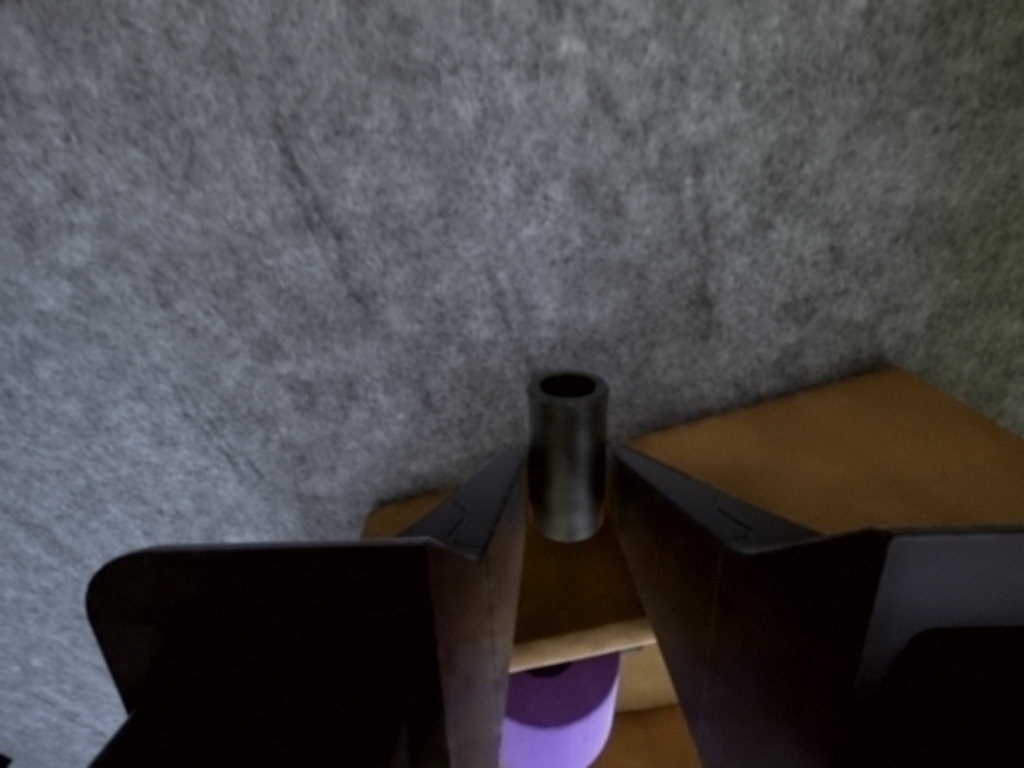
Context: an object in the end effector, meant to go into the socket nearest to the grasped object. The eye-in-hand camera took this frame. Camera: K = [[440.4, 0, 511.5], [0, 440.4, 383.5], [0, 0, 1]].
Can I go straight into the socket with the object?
Not yet. Tilt the object's tail end 5.1 deg toward the viewer, pivoting on its leading end. Shift the object 5.6 mm to the left and 2.0 mm away from the viewer. Then push it straight in.
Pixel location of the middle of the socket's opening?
(542, 640)
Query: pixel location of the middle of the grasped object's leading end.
(565, 516)
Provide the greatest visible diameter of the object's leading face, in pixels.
73
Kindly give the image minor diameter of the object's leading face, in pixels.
50
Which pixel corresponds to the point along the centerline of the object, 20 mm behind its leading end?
(566, 448)
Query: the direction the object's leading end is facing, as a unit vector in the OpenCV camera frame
[0.04, 0.91, 0.41]
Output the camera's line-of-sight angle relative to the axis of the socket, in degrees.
30.4
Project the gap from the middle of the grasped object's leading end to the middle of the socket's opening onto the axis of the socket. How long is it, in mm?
56.3 mm
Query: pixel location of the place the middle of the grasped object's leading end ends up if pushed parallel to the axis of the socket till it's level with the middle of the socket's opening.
(560, 648)
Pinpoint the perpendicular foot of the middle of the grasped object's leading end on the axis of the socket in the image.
(543, 509)
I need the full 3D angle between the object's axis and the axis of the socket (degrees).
5.2
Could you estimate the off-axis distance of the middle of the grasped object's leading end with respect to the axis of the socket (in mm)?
6.0
